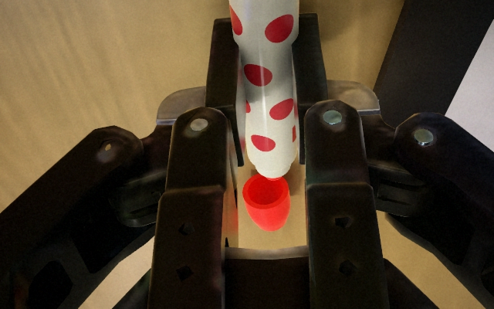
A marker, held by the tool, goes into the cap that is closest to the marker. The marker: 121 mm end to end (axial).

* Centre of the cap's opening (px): (265, 190)
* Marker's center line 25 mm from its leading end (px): (271, 132)
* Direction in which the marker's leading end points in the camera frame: [0.07, 0.56, 0.82]
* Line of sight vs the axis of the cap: 38°
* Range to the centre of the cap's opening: 21.3 cm
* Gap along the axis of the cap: 11 mm
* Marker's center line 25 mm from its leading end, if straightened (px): (264, 126)
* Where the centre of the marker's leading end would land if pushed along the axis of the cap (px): (276, 192)
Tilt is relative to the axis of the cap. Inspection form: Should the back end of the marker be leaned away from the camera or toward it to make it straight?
The back end should be leaned 7° away from the camera.
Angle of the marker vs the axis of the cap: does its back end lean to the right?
Yes
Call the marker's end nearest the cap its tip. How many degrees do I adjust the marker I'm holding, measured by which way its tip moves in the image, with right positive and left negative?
4°
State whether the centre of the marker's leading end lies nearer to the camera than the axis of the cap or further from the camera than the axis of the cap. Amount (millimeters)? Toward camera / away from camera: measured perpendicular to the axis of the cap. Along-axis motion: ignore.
2 mm nearer
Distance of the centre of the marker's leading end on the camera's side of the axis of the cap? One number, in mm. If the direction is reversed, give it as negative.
2
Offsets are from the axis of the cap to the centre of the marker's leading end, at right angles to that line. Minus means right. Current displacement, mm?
-4 mm
